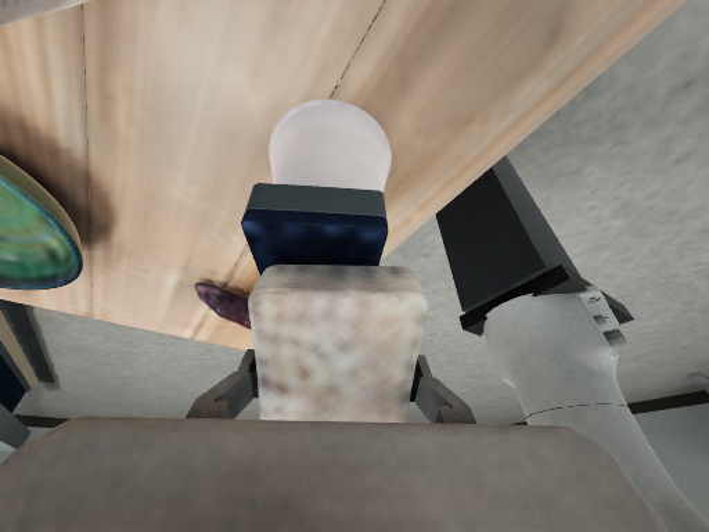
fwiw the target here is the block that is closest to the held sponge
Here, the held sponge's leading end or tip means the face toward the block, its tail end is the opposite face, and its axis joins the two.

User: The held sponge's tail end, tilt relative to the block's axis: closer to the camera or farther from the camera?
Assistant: closer
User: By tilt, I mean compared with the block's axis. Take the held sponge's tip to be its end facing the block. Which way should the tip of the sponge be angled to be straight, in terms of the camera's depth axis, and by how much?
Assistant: Toward the camera, 27°
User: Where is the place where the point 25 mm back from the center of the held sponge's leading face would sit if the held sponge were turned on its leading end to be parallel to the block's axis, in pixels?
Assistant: [334, 408]
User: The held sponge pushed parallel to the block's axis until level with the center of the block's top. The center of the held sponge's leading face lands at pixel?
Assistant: [337, 312]
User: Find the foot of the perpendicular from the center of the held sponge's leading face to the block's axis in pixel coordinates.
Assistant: [317, 352]
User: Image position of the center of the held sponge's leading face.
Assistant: [336, 359]
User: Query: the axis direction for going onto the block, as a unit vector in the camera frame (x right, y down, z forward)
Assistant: [-0.01, -0.79, 0.62]
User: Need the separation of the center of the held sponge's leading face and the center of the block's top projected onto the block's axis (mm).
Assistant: 29.5 mm
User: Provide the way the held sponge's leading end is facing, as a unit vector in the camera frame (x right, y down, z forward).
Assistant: [-0.04, -0.43, 0.90]
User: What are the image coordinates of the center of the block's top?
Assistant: [320, 303]
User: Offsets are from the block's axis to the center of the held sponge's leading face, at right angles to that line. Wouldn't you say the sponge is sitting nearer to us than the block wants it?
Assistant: No
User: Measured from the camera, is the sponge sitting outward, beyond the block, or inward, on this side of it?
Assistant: Outward
